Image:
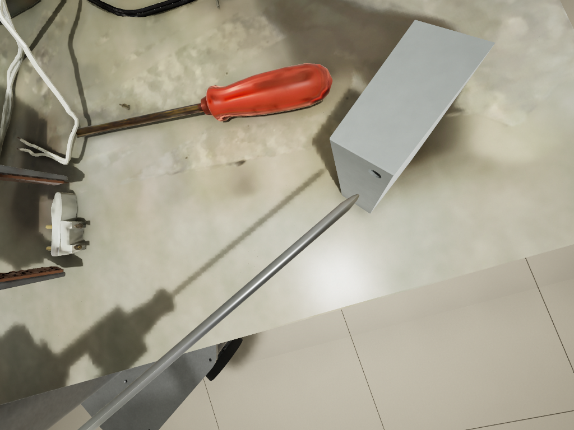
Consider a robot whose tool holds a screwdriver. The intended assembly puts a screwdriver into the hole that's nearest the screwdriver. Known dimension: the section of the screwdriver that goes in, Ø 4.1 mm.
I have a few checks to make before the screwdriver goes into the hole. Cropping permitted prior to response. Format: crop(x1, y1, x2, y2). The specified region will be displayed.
crop(300, 130, 430, 260)
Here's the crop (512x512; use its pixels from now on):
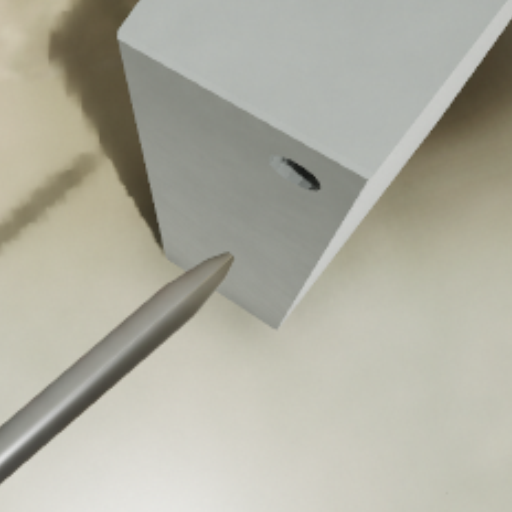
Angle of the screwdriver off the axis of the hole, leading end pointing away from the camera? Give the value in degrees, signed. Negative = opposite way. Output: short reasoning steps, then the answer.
If it were straight, the screwdriver would be seen about 79° from end-on
It's seen about 71° from end-on
Its rear end leans 79 - 71 = 8° nearer to the camera, so its leading end points further from the camera
Final answer: 8
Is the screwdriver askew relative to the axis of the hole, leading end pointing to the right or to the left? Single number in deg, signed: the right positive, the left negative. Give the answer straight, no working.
12
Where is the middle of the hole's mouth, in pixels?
[294, 173]
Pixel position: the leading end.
[230, 256]
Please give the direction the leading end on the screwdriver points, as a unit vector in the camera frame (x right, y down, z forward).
[0.76, -0.65, 0.01]
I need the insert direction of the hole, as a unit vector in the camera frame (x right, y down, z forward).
[0.59, -0.81, -0.08]
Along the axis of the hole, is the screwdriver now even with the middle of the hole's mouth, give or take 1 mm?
no
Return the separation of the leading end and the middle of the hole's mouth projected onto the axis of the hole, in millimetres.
9.4
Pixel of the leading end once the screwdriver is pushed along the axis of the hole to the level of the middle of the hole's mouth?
[293, 172]
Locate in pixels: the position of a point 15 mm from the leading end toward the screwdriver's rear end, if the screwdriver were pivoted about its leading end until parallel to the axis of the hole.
[132, 386]
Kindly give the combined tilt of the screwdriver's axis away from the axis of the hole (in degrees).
14
